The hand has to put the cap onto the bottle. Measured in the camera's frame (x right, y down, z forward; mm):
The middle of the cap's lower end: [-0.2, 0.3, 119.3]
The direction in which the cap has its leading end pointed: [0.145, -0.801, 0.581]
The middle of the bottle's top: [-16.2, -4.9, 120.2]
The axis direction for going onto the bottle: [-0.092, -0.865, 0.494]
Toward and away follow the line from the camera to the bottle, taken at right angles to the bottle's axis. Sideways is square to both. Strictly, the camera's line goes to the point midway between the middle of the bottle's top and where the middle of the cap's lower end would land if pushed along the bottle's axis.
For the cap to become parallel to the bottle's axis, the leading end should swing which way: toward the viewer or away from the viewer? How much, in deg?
toward, 6°
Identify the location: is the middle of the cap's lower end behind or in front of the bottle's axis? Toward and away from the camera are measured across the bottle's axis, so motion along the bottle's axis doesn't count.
behind
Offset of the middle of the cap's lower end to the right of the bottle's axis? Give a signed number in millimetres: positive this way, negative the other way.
+15.6
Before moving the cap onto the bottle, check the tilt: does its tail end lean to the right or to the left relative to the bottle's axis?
left
